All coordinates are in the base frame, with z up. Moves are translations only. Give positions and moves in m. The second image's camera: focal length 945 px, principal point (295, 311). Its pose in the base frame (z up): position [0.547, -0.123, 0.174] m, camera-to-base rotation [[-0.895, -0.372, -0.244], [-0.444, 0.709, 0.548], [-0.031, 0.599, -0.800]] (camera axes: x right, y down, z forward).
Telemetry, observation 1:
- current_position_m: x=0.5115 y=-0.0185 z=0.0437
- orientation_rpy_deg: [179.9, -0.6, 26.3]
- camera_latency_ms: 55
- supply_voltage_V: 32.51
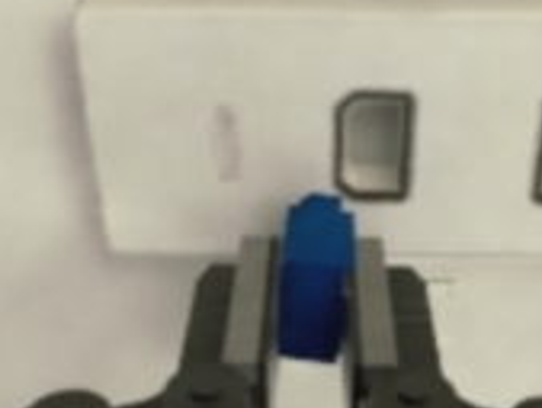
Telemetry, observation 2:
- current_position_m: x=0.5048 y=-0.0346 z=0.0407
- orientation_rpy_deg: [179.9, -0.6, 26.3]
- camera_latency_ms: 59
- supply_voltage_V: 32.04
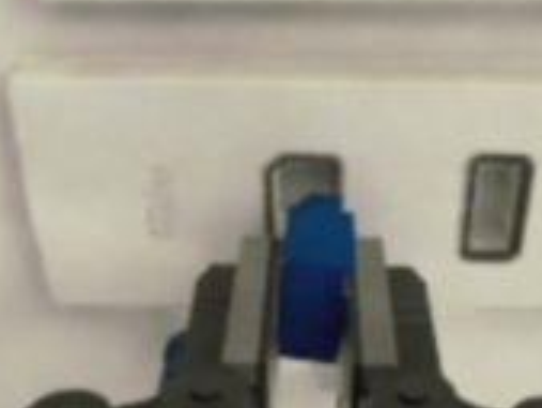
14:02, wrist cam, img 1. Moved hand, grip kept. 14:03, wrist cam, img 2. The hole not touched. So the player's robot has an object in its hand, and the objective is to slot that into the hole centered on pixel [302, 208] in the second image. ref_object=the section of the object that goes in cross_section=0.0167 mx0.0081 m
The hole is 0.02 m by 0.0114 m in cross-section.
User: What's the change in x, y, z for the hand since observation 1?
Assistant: x=-0.0067 y=-0.0161 z=-0.0030
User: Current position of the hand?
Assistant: x=0.5048 y=-0.0346 z=0.0407
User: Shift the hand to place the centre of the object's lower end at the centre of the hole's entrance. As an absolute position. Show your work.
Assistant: Now at x=0.5048 y=-0.0346 z=0.0407
Move by x=0.0031 y=-0.0008 z=-0.0048
x: 0.5048 + 0.0031 = 0.5079
y: -0.0346 - 0.0008 = -0.0354
z: 0.0407 - 0.0048 = 0.0359
Final answer: x=0.5079 y=-0.0354 z=0.0359
